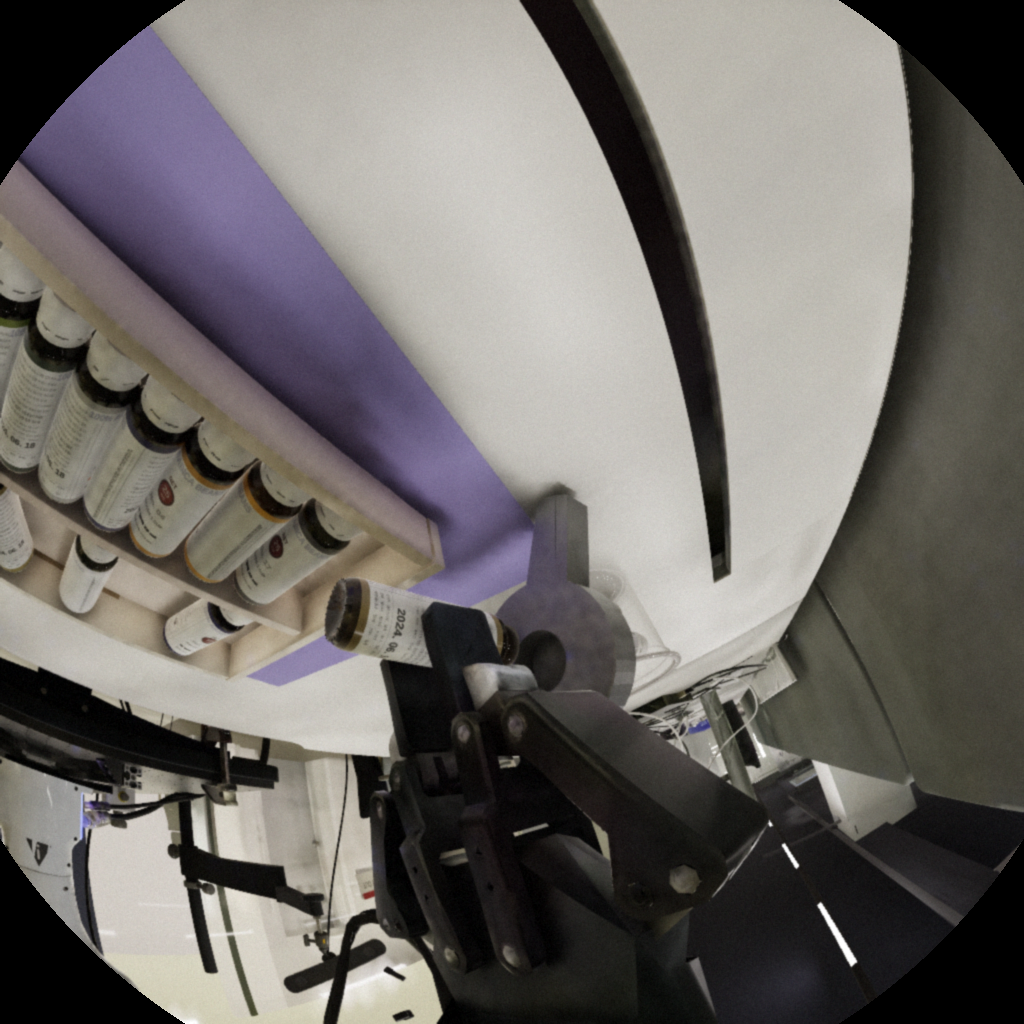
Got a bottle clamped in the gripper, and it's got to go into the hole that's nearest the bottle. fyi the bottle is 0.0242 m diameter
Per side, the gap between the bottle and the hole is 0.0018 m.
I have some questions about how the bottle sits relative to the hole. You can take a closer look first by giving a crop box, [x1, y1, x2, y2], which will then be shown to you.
[270, 480, 620, 830]
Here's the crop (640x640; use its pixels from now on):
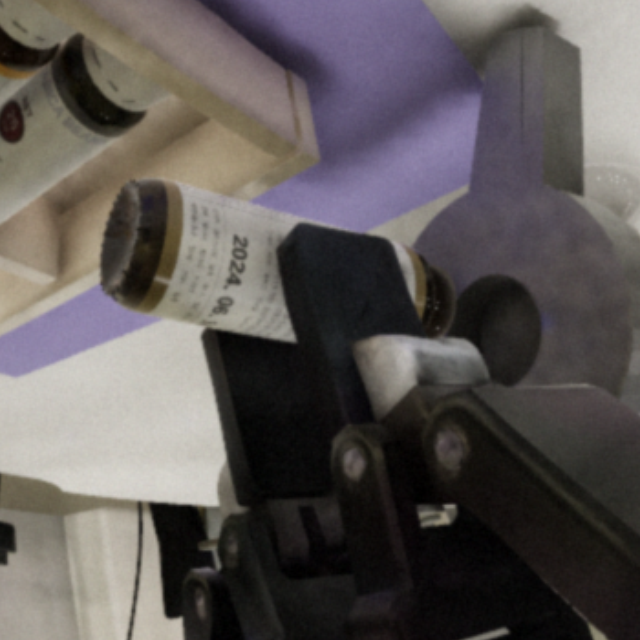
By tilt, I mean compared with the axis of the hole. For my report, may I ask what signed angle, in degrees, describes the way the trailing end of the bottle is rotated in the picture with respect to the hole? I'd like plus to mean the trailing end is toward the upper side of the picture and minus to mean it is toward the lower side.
+2°
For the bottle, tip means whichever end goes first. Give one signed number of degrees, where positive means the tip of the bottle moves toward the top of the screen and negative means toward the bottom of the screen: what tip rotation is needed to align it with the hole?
2
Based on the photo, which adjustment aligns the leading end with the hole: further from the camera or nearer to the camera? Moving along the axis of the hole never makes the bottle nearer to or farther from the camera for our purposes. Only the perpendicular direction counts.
Nearer
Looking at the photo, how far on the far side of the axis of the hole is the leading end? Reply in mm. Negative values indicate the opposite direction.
+4
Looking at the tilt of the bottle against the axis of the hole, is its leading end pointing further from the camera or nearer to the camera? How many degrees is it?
Nearer, 5°
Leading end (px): (427, 305)
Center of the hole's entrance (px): (492, 333)
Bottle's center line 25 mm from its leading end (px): (333, 287)
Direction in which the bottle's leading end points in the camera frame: [0.74, 0.33, 0.58]
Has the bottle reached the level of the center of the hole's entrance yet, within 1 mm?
No
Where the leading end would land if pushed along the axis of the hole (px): (479, 312)
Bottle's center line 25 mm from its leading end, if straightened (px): (339, 292)
